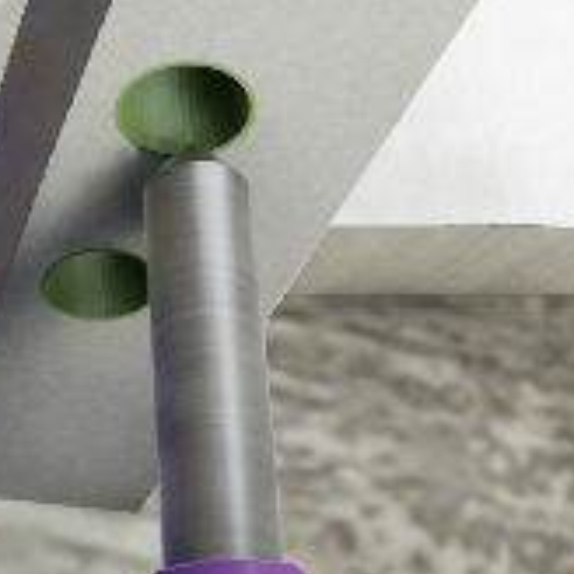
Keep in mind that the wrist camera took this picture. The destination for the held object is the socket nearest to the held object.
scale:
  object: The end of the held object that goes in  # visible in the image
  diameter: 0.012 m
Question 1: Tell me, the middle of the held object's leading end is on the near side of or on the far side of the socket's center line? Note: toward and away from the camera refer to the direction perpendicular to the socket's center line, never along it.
Far side
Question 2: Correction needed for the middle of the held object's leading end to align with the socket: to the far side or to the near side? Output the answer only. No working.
Near side
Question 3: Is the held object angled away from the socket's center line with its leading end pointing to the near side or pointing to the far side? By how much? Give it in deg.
Near side, 6°
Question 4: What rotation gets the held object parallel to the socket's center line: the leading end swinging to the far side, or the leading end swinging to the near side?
Far side
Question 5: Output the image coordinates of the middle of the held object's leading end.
(192, 147)
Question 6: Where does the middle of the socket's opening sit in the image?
(185, 111)
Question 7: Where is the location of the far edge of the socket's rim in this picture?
(189, 154)
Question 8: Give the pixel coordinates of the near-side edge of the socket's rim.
(180, 65)
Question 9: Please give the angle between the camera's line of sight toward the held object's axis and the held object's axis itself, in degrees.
53°
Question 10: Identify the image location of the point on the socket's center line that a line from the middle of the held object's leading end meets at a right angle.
(185, 113)
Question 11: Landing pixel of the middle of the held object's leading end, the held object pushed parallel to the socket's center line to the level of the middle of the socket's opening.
(192, 145)
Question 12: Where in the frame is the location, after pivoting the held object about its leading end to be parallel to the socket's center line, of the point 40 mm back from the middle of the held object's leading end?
(219, 445)
